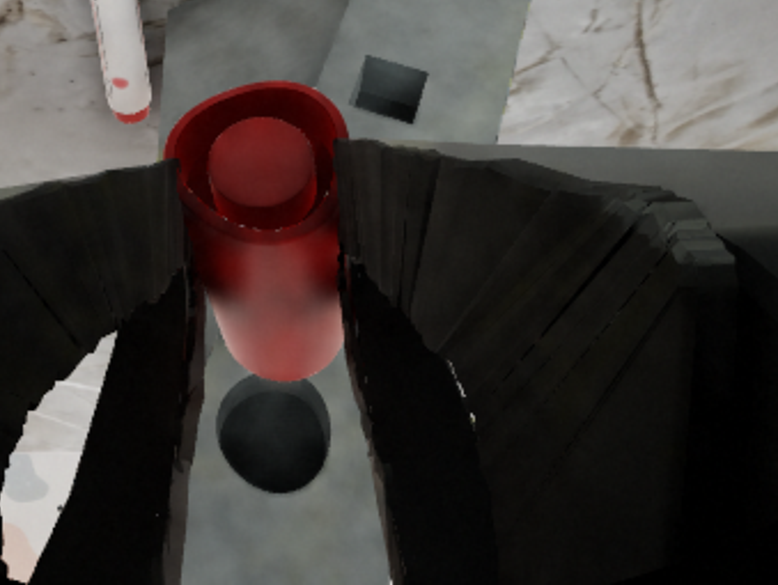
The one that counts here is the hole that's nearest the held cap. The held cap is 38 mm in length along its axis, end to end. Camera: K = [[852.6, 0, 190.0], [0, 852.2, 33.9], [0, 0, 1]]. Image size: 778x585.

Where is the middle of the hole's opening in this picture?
(274, 428)
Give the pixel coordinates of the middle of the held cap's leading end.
(283, 317)
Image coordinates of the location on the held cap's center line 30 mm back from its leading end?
(265, 195)
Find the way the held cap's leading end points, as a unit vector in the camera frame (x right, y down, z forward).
[0.14, 0.64, 0.75]
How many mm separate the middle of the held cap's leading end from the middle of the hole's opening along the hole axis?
Hard to tell when looking along the axis: roughly 60 to 78 mm. A look from the side would help.
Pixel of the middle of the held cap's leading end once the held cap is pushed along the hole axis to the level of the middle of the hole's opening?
(275, 430)
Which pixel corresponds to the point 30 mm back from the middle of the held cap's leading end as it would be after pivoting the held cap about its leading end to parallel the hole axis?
(290, 214)
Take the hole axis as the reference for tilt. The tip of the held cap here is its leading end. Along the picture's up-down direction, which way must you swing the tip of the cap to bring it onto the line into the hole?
Upward
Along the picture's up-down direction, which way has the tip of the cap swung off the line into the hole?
Downward
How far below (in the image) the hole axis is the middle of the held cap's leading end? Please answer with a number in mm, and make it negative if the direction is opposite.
0.4
